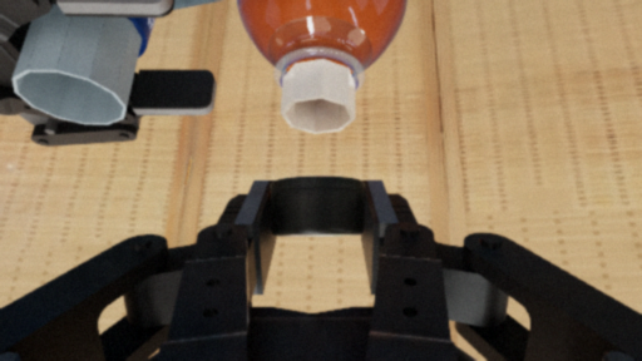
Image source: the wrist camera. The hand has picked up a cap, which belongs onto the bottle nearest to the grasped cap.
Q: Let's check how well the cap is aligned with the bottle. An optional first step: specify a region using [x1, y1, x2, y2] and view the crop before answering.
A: [210, 50, 450, 290]
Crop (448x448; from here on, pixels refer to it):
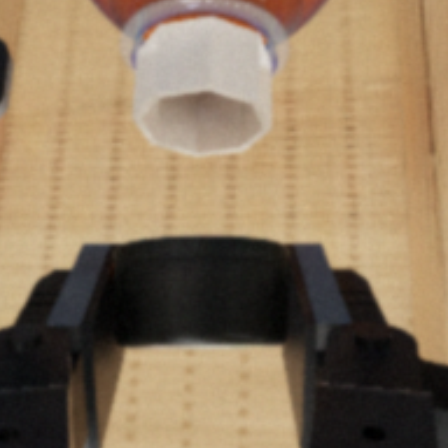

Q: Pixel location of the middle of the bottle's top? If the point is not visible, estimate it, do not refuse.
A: (203, 124)

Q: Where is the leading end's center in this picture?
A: (200, 248)

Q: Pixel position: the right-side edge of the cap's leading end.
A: (287, 248)

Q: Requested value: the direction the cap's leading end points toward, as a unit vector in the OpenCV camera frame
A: [-0.01, -0.99, 0.15]

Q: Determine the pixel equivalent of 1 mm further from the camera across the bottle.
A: 2.8

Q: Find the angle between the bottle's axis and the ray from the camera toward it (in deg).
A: 60 degrees

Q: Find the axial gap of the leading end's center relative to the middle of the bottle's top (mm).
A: 22.6 mm

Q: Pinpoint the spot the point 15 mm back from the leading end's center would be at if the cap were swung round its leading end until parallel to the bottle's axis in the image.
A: (198, 331)

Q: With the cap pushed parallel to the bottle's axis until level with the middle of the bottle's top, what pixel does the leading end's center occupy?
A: (204, 135)

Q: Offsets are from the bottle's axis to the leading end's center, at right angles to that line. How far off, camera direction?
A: 4.0 mm too far from the camera.

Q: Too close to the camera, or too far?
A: Too far.

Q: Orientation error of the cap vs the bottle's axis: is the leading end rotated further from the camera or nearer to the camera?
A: Nearer

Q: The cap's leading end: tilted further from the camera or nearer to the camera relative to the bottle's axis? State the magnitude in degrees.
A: Nearer, 13 degrees

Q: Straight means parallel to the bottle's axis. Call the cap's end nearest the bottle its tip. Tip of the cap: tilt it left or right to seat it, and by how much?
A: Right by 2°

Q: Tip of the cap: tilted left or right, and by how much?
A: Left by 2°

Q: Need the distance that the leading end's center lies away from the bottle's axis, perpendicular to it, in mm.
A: 4.0 mm
